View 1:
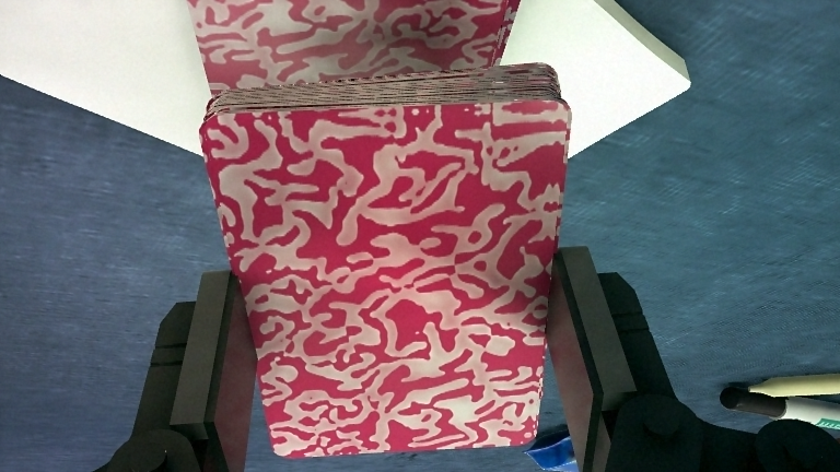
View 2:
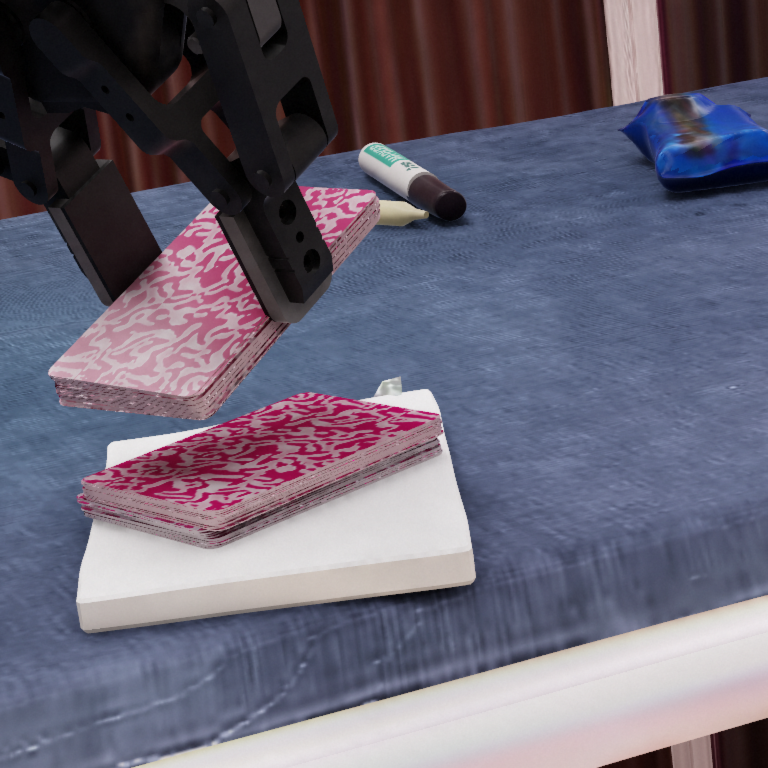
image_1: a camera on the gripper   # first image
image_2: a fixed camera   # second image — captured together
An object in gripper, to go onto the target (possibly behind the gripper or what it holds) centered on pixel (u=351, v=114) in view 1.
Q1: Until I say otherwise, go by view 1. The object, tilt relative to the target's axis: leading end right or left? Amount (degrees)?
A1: 1° right

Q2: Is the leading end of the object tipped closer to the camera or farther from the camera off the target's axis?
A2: farther

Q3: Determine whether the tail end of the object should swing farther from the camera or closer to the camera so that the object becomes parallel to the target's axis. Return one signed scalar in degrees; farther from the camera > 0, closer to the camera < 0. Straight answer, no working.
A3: 25

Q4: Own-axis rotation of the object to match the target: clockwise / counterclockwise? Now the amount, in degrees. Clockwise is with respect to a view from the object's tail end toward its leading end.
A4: 6° clockwise

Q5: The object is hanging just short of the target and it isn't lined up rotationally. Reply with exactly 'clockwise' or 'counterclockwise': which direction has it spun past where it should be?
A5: counterclockwise

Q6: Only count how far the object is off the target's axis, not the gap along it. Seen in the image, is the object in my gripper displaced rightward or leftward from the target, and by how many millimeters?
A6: Rightward, 8.6 mm

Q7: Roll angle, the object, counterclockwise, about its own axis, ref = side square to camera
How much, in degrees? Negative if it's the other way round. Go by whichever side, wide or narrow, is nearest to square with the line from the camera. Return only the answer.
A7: 2

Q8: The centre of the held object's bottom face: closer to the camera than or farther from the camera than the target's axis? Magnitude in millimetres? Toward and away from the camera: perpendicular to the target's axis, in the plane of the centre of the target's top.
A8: 0.5 mm closer
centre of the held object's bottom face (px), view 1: (401, 273)
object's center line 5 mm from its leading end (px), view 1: (402, 290)
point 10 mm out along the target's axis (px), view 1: (353, 154)
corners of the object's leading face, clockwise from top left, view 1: (203, 87), (559, 59), (542, 404), (289, 424)
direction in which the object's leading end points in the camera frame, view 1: [-0.05, -0.63, 0.77]
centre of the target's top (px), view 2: (263, 445)
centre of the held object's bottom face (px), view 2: (222, 310)
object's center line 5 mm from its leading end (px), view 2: (215, 296)
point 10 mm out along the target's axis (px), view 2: (258, 411)
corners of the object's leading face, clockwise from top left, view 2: (232, 210), (386, 216), (211, 424), (55, 406)
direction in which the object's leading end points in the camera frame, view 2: [0.36, 0.76, 0.54]
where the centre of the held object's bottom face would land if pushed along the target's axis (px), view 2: (240, 442)
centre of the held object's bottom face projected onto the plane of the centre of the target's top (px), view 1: (391, 111)
